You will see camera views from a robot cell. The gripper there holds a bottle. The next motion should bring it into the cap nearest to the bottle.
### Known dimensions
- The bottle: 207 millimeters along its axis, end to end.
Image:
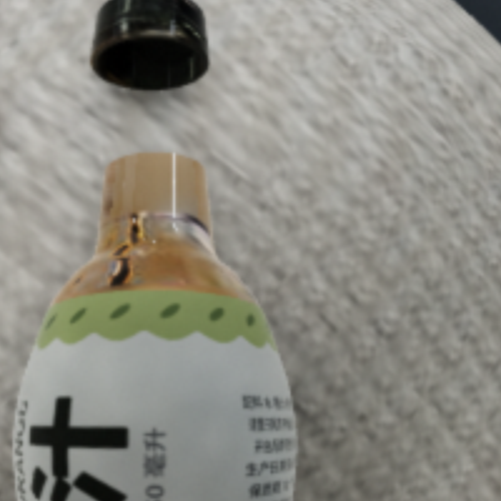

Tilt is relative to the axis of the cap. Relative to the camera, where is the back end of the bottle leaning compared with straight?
Toward the camera
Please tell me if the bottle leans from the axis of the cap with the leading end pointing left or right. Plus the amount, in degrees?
left, 1°
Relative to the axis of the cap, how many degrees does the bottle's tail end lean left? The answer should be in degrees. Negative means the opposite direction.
-1
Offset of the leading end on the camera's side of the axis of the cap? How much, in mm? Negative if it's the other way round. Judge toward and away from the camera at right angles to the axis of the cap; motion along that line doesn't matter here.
-2.0
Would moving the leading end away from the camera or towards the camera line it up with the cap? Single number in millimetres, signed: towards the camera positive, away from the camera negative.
2.0
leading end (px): [155, 173]
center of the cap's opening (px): [149, 65]
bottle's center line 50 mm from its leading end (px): [155, 359]
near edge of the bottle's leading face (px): [155, 151]
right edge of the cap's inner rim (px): [203, 67]
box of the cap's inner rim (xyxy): [96, 38, 203, 89]
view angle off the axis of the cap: 58°
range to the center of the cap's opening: 15.8 cm
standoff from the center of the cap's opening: 33.5 mm
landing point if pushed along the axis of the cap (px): [156, 69]
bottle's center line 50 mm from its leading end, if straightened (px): [152, 360]
